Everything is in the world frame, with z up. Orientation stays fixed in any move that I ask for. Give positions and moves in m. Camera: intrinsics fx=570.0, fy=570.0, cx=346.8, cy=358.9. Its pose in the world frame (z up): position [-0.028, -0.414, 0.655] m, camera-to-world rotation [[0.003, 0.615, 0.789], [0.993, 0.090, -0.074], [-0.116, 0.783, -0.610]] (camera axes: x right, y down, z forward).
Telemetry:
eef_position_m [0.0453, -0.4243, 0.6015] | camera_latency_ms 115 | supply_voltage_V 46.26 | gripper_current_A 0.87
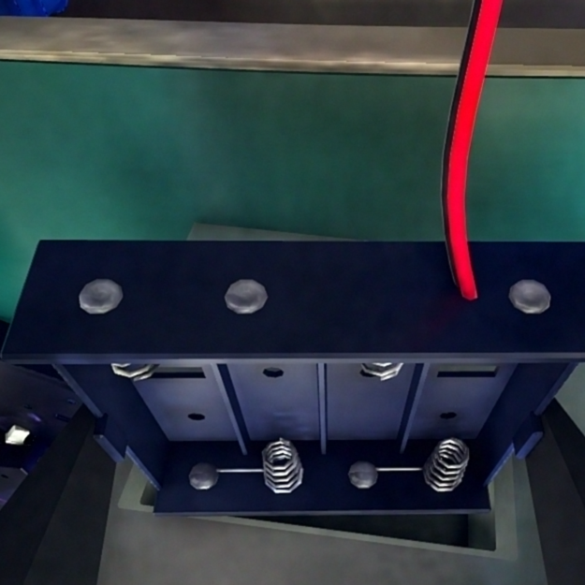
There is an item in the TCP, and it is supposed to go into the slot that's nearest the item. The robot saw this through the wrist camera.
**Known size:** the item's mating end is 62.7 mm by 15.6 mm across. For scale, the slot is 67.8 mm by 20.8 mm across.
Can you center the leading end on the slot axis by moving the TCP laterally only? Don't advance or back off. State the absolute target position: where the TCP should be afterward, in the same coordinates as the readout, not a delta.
[0.0453, -0.4247, 0.6007]
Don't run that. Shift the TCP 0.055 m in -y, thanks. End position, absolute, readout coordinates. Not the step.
[0.0453, -0.4793, 0.6015]
